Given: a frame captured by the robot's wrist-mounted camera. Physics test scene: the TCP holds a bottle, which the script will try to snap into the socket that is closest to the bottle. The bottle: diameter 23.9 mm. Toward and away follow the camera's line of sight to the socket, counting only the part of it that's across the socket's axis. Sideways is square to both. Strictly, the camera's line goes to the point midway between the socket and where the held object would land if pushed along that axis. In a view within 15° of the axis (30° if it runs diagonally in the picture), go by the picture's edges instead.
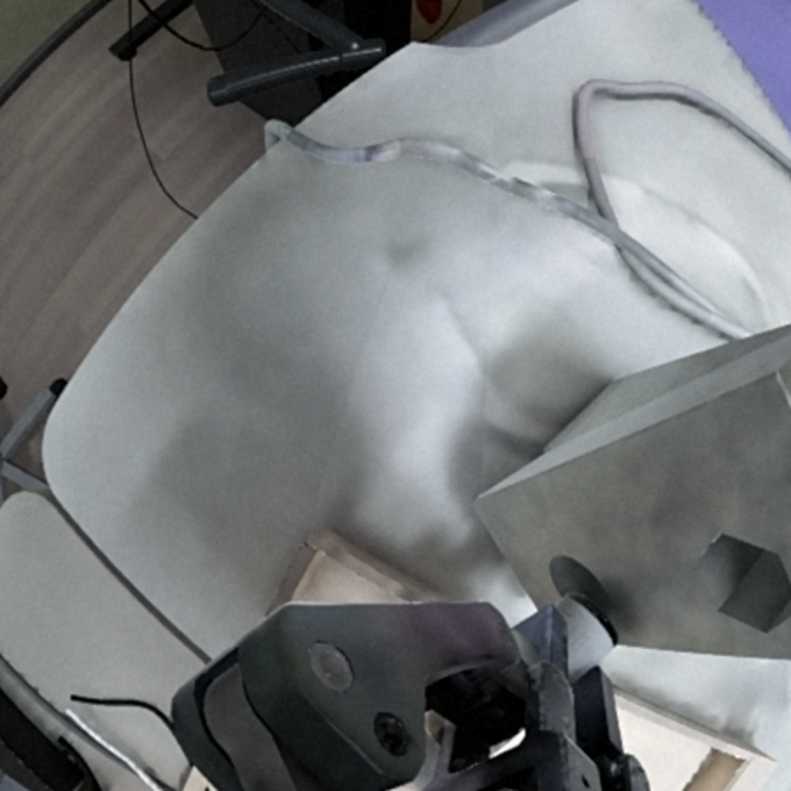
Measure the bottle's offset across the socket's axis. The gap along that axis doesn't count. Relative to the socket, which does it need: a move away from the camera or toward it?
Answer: away

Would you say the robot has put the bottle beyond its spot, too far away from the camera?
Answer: No

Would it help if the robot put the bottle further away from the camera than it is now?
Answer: Yes

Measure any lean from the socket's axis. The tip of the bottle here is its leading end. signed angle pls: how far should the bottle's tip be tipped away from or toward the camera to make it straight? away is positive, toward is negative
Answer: +10°

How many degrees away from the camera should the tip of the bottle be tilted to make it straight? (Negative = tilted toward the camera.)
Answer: 10°

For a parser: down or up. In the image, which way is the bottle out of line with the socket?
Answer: down

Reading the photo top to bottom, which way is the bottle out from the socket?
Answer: Toward the bottom

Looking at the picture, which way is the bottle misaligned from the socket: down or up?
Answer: Down
